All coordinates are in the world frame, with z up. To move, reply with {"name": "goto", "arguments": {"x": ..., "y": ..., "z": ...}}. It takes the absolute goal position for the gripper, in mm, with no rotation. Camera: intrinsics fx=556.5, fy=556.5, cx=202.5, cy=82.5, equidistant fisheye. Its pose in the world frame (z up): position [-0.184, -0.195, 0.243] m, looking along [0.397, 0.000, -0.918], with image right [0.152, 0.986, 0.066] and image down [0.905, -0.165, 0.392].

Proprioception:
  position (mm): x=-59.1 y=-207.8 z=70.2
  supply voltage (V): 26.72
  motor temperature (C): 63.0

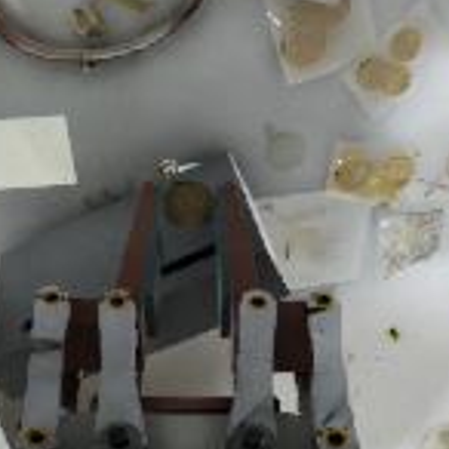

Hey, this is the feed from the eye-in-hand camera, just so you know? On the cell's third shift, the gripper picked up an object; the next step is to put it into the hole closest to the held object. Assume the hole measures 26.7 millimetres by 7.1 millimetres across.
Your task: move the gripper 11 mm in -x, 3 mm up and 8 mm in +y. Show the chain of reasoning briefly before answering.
Now at x=-59.1 y=-207.8 z=70.2
Move by x=-11.0 y=8.0 z=3.0
x: -59.1 - 11.0 = -70.1
y: -207.8 + 8.0 = -199.8
z: 70.2 + 3.0 = 73.2
Answer: {"name": "goto", "arguments": {"x": -70.1, "y": -199.8, "z": 73.2}}
